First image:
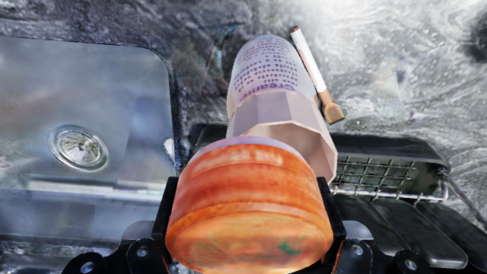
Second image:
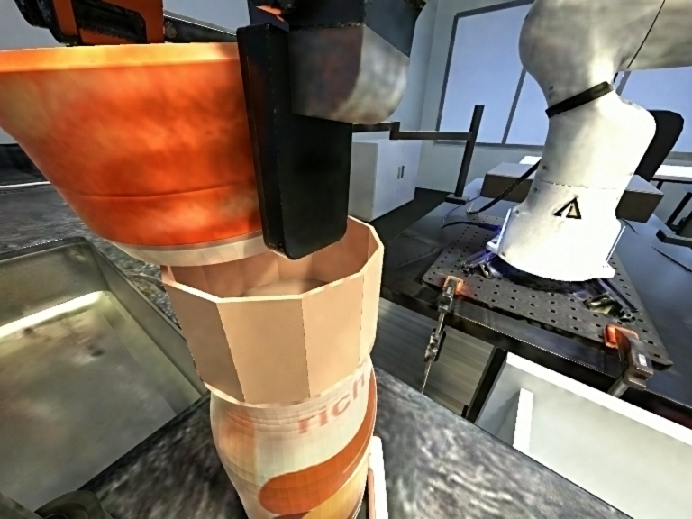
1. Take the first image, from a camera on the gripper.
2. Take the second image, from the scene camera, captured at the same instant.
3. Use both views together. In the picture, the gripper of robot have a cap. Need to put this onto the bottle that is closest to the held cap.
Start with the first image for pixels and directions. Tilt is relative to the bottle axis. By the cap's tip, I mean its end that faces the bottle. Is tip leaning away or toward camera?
toward
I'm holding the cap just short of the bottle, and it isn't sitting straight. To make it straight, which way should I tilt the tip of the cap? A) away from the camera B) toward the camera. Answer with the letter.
A
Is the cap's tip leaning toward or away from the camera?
It's leaning toward the camera.
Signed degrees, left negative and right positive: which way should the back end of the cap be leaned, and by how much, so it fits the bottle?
-2°
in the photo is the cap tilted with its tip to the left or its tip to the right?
left
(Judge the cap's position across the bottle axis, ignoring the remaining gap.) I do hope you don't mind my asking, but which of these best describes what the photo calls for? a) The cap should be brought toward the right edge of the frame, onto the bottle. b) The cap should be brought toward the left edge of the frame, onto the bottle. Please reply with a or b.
a
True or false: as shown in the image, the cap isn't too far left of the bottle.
False
